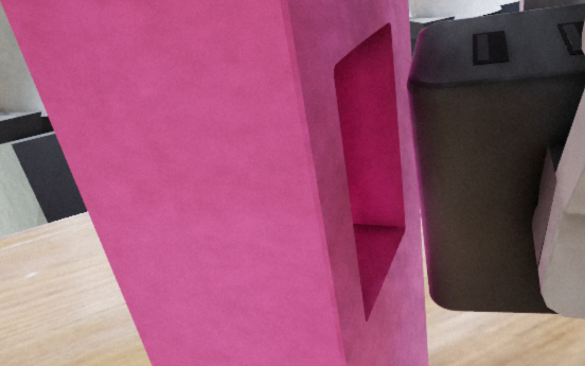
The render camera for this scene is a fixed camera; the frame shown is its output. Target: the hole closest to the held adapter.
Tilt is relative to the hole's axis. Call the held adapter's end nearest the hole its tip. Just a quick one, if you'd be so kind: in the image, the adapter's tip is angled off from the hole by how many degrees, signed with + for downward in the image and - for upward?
+4°

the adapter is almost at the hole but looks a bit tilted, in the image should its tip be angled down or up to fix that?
its tip should be angled up.

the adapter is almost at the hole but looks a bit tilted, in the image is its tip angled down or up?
its tip is angled down.

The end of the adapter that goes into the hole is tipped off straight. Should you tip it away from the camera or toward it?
away
